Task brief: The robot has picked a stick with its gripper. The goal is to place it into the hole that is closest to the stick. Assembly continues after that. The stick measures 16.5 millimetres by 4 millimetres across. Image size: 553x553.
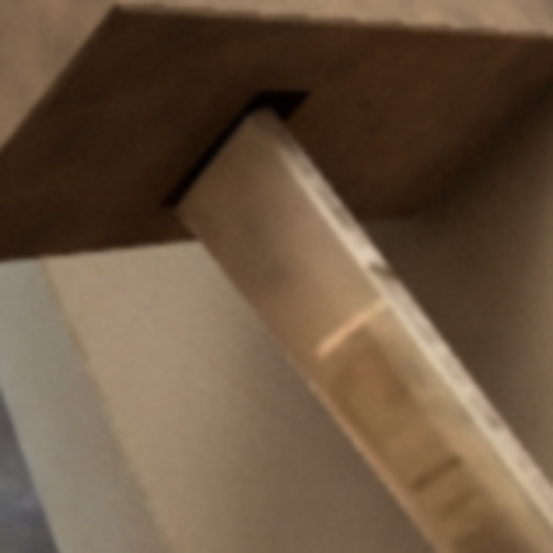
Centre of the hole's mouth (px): [234, 149]
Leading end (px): [218, 151]
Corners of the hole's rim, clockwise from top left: [259, 90], [313, 90], [211, 204], [155, 208]
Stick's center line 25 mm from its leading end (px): [354, 327]
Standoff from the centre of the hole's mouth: 2 mm
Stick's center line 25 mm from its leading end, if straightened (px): [325, 336]
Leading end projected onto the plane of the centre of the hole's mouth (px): [210, 137]
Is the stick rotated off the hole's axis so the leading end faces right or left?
Left
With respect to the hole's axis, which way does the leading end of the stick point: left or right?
Left
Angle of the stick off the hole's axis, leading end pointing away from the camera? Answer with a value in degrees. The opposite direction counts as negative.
-13
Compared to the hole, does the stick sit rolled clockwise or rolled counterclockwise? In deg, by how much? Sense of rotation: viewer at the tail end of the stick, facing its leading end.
2° counterclockwise
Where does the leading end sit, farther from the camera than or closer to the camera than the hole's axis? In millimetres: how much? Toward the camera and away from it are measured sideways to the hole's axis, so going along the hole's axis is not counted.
6 mm closer
